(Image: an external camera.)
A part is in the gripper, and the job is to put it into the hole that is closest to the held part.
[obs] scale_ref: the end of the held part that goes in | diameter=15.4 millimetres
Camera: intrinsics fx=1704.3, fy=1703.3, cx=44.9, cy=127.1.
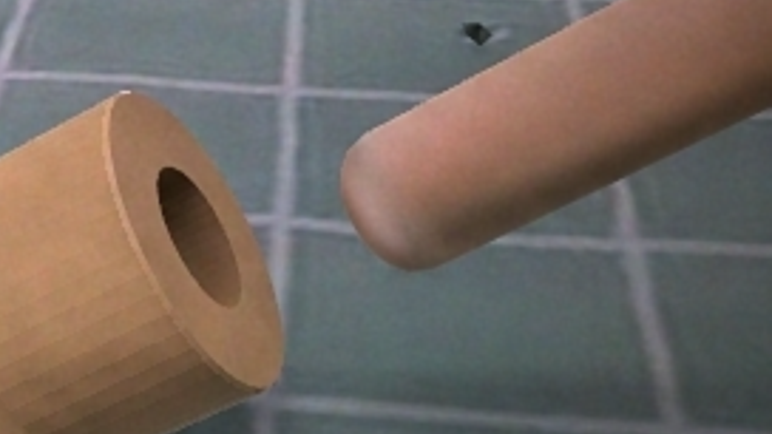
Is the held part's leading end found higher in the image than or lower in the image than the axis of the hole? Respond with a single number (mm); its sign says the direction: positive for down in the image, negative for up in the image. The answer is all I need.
5.8

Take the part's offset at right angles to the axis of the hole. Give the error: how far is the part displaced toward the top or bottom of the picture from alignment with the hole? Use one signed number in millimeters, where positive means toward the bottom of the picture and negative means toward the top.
+5.8 mm

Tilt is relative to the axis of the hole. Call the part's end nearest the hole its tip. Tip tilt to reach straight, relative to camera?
5.4° toward the camera.

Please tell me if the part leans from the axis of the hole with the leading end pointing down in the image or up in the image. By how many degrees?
Down, 1.3°

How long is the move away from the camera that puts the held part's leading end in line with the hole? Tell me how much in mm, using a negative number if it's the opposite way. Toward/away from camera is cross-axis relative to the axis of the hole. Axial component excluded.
-6.2

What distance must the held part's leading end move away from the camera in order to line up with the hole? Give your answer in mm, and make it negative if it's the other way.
-6.2
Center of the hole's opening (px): (199, 236)
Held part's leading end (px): (367, 217)
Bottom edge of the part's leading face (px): (398, 275)
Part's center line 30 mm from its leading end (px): (635, 82)
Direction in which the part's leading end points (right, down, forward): [-0.76, 0.45, 0.46]
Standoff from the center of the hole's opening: 15.1 mm
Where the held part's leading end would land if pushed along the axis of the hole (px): (241, 277)
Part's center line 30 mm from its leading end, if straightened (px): (642, 86)
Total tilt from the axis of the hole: 5.5°
